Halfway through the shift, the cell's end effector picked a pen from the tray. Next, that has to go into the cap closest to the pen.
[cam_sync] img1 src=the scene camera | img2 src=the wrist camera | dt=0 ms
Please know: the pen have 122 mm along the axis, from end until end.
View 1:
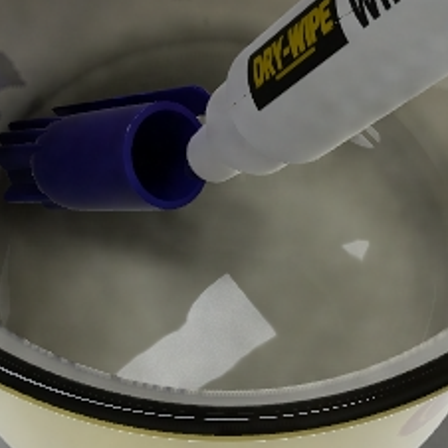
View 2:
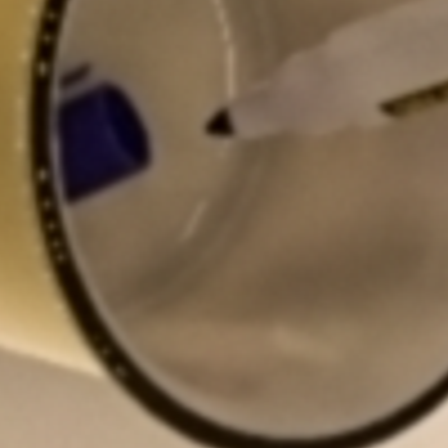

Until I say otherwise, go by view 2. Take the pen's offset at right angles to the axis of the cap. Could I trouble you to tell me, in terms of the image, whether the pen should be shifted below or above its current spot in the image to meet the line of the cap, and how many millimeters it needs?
Above, 6.1 mm
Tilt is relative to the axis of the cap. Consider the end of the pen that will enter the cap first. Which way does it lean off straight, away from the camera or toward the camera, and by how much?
Away from the camera, 20°
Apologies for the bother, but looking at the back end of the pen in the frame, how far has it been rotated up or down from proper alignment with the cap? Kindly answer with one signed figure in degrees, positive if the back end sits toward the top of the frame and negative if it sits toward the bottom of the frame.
-5°
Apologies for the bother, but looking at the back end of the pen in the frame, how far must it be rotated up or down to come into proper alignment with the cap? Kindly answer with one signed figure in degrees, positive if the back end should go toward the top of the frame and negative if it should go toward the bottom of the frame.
+5°
